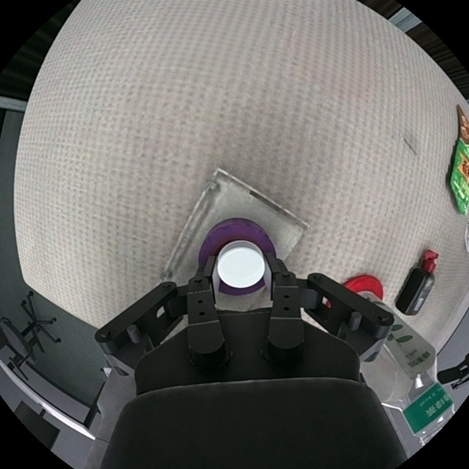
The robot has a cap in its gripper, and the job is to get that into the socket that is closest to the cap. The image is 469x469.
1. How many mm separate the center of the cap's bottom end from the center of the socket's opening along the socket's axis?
4.2 mm
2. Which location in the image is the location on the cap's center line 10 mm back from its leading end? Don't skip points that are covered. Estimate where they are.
(241, 267)
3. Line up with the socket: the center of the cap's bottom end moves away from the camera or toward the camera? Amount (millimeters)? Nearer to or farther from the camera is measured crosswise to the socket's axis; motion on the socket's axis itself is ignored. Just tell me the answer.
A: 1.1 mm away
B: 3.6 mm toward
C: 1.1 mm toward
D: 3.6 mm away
D
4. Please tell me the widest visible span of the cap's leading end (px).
45
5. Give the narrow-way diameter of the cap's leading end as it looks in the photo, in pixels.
39
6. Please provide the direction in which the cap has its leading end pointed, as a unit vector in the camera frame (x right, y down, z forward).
[-0.01, -0.38, 0.92]
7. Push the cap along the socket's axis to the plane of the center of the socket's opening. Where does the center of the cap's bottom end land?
(240, 259)
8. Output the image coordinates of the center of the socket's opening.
(237, 263)
